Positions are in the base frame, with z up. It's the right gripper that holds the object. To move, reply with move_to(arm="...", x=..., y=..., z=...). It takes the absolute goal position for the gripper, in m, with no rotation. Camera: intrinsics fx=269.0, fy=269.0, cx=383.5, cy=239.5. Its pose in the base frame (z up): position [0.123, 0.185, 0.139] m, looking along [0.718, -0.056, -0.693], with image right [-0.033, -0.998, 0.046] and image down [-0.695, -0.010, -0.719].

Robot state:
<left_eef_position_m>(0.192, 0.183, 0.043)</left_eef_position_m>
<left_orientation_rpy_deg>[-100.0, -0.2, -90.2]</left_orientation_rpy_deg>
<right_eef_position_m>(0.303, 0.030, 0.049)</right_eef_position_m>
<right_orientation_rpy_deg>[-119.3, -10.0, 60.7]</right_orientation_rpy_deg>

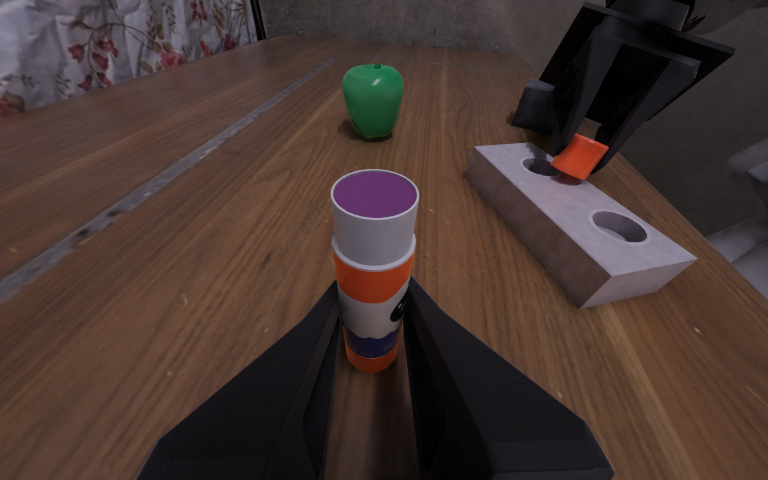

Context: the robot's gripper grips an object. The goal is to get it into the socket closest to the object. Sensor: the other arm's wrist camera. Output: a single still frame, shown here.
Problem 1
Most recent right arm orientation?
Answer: [-119.3, -10.0, 60.7]
